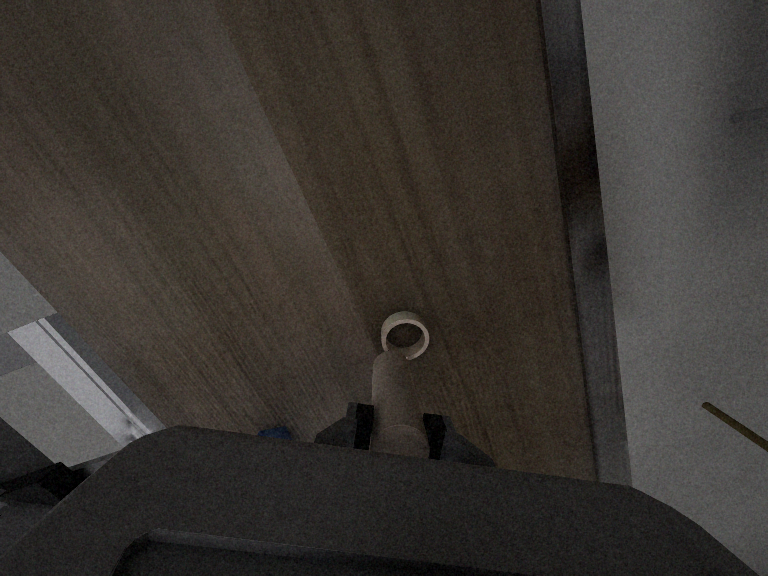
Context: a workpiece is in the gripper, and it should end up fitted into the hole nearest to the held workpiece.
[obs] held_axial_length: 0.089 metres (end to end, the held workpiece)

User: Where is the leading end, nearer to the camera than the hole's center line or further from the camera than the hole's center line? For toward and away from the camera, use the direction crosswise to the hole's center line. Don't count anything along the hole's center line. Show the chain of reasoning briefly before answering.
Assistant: Leading end at (390, 367), hole at (405, 340)
Gap along the axis ≈ 12.9 mm
Pushed straight in, it lands at (390, 357)
Its miss has a component of 14.7 px further from the camera
Scale that way ≈ 1.0 px/mm
Offset = 14.7 / 1.0 = 14.7 mm
Answer: Further
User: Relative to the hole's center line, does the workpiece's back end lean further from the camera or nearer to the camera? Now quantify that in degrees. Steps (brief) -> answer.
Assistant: If it were straight, the workpiece would be seen about 38° from end-on
It's seen about 27° from end-on
Its back end leans 38 - 27 = 11° nearer to the camera, so its leading end points further from the camera
Answer: 11 deg nearer
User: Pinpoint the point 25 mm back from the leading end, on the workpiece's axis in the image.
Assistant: (392, 383)
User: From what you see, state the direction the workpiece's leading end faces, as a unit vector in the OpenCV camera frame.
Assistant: [-0.02, -0.19, 0.98]
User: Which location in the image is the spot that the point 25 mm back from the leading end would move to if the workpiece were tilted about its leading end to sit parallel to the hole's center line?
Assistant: (393, 388)
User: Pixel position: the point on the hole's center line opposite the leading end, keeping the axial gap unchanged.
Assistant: (407, 349)
